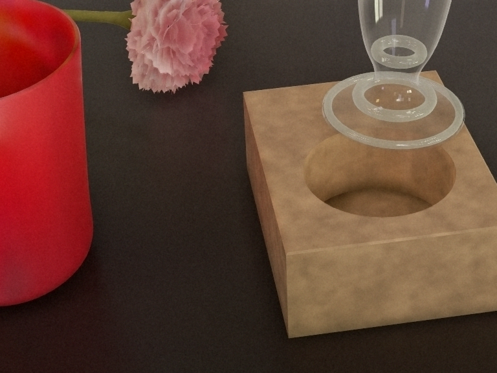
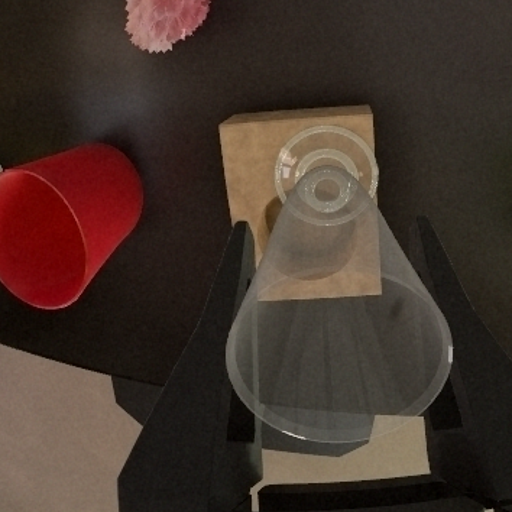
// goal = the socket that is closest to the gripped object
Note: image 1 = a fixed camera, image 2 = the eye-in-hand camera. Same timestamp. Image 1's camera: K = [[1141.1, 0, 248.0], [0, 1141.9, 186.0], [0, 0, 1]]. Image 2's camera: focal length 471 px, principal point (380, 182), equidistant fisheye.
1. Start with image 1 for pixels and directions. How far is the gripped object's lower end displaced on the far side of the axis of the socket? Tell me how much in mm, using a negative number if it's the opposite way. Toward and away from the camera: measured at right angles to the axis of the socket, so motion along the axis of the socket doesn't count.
34.6

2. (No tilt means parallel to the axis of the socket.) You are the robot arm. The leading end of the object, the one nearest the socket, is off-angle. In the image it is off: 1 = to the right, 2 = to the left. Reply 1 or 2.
2

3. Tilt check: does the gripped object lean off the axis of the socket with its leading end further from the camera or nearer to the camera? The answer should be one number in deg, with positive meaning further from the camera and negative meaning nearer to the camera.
-1

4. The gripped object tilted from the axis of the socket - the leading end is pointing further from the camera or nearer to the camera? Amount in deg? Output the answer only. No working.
Nearer, 1°

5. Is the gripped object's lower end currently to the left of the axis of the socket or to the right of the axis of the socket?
Right

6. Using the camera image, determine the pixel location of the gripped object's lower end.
(392, 112)

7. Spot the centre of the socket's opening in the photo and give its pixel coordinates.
(378, 169)

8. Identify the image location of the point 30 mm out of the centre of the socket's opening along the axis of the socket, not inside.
(381, 97)

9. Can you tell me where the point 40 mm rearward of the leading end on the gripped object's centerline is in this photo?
(403, 16)

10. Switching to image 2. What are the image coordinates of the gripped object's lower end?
(326, 176)

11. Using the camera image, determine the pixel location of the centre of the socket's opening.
(306, 235)

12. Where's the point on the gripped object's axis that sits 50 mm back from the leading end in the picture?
(329, 209)

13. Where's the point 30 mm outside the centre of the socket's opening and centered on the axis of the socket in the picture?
(302, 260)

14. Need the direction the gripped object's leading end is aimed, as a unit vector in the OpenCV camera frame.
[-0.13, -0.28, 0.95]

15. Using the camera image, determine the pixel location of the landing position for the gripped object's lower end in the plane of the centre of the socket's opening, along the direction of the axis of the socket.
(326, 175)

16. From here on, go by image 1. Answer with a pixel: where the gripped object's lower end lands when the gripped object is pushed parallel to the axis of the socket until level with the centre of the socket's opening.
(392, 116)

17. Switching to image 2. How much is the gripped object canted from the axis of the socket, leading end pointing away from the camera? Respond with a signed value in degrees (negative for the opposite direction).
1

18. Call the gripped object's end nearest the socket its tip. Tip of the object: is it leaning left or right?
Left.

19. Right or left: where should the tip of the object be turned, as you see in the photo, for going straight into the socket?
right
